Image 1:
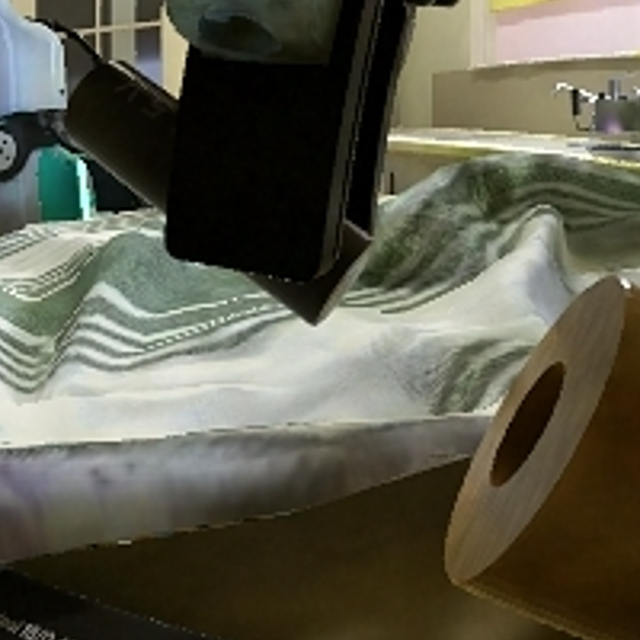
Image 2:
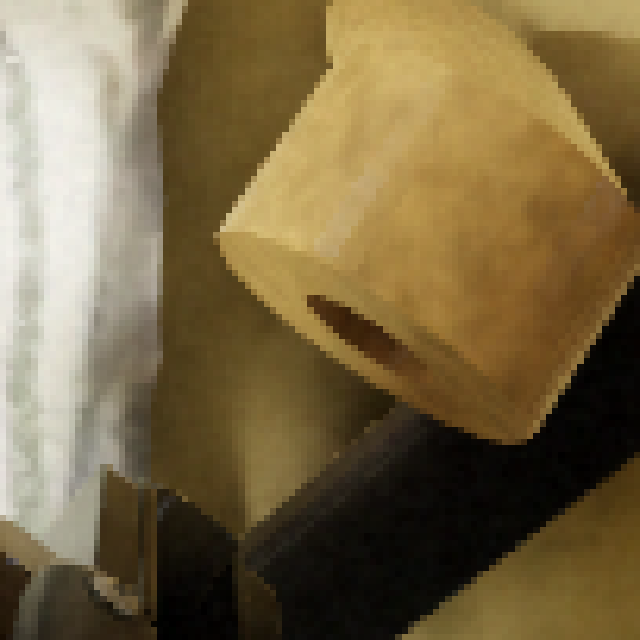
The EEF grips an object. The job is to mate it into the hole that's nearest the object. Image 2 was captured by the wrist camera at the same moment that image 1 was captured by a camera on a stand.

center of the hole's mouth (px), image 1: (526,423)
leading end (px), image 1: (349,287)
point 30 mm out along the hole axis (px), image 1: (316,306)
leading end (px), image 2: (194,510)
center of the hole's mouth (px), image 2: (370,340)
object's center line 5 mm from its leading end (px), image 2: (170,547)
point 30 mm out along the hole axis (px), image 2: (228,553)
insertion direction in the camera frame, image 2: [0.55, -0.82, 0.17]
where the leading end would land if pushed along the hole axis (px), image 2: (331,306)
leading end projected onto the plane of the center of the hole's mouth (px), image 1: (533,391)
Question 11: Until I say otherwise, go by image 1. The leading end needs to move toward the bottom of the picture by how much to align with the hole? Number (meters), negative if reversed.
+0.0042
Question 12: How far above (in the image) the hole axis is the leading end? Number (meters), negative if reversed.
+0.0042
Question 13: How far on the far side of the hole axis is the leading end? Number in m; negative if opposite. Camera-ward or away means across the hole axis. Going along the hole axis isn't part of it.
+0.0055
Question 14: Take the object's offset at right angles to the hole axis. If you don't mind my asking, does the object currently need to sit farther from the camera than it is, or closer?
closer
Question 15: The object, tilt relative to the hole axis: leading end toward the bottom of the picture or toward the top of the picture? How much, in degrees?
6° down
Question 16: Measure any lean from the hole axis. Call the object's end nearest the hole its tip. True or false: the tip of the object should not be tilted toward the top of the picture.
False
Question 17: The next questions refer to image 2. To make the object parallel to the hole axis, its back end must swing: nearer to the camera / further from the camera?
further
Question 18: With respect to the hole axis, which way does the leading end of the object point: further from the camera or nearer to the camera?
further
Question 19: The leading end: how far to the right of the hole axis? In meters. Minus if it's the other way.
-0.0059
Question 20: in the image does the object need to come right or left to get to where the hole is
right
